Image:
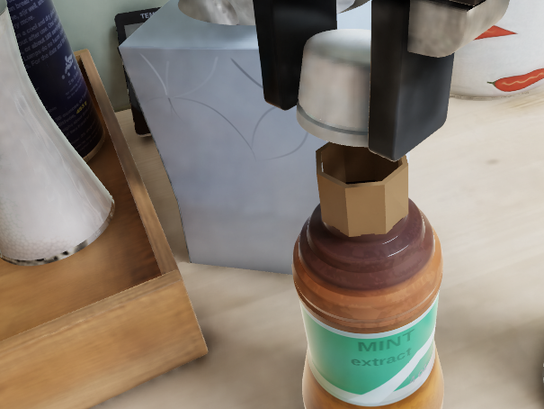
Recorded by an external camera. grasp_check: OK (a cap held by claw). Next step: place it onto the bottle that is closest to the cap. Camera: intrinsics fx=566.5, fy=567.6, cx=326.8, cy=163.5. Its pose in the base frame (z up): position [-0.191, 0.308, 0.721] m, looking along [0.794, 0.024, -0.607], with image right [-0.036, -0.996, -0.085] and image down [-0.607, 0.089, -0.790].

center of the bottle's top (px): [360, 157]
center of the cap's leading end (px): [355, 119]
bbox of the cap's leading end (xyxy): [296, 95, 415, 147]
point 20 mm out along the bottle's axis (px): [356, 89]
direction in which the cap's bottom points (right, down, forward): [-0.07, 0.87, 0.50]
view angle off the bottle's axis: 53°
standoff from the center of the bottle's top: 9 mm
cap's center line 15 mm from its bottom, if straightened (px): [352, 65]
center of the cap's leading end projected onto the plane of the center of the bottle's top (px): [357, 148]
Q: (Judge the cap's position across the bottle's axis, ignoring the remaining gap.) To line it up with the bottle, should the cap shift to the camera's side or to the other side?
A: the camera's side
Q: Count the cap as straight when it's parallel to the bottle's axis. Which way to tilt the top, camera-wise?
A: Toward the camera.
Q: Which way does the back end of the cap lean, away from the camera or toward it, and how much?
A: Away from the camera, 8 degrees.
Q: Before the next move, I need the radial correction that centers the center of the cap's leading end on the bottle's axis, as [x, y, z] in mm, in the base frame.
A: [-4.2, -0.4, 0.0]
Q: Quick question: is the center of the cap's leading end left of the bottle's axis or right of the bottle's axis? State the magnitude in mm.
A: left, 1 mm
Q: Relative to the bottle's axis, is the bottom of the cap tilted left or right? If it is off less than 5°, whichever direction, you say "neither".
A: left
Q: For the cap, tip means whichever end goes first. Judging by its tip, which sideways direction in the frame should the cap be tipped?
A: Right
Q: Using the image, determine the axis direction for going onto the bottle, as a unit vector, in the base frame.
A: [0.00, 0.00, -1.00]
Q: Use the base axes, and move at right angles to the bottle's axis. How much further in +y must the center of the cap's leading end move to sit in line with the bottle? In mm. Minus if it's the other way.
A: 0
